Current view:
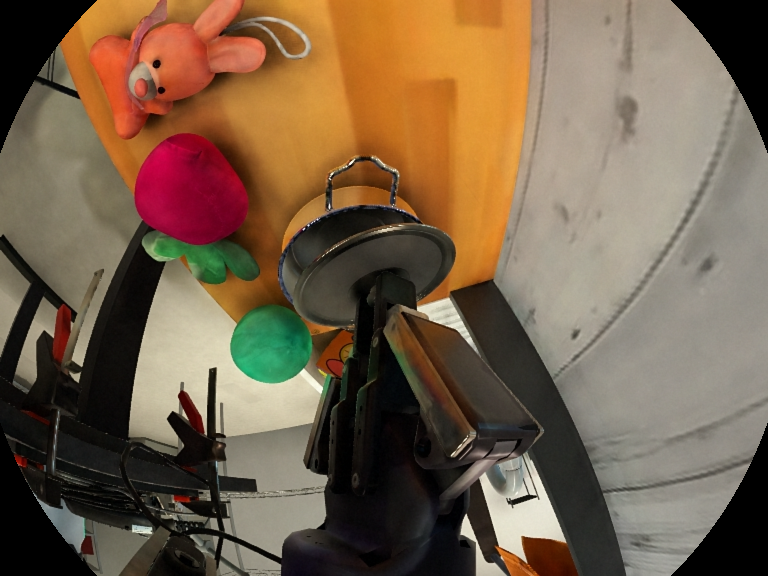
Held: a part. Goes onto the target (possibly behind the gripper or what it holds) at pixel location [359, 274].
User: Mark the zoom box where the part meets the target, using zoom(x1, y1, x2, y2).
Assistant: zoom(160, 50, 490, 380)
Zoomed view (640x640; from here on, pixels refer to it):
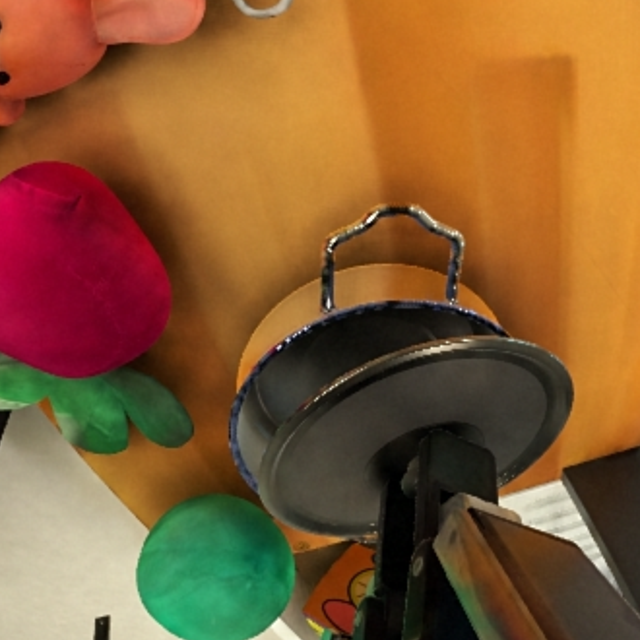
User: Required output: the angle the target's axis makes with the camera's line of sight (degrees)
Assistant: 48
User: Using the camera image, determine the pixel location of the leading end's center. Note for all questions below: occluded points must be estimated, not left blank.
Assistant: [421, 451]
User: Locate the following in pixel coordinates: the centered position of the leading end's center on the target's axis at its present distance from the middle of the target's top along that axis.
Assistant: [394, 462]
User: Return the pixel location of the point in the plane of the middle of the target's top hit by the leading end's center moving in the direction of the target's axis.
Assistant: [412, 424]
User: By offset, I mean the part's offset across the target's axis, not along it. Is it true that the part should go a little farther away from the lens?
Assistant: Yes
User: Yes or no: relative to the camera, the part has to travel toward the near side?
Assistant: No
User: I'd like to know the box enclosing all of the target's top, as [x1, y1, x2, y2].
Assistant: [228, 301, 536, 525]
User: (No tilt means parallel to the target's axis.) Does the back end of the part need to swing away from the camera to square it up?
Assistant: No
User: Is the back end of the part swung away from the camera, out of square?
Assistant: Yes
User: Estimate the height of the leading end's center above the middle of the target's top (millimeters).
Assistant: 12
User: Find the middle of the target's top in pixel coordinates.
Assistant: [387, 434]
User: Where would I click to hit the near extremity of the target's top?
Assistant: [348, 308]
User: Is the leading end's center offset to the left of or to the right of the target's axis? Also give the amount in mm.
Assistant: 8 mm right
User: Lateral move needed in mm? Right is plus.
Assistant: -8 mm
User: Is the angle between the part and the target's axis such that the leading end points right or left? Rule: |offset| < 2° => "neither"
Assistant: Left
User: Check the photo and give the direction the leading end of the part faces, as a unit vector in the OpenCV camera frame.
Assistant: [-0.33, -0.82, 0.46]
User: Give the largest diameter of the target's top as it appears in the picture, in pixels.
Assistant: 313
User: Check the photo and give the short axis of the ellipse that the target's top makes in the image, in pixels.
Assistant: 215
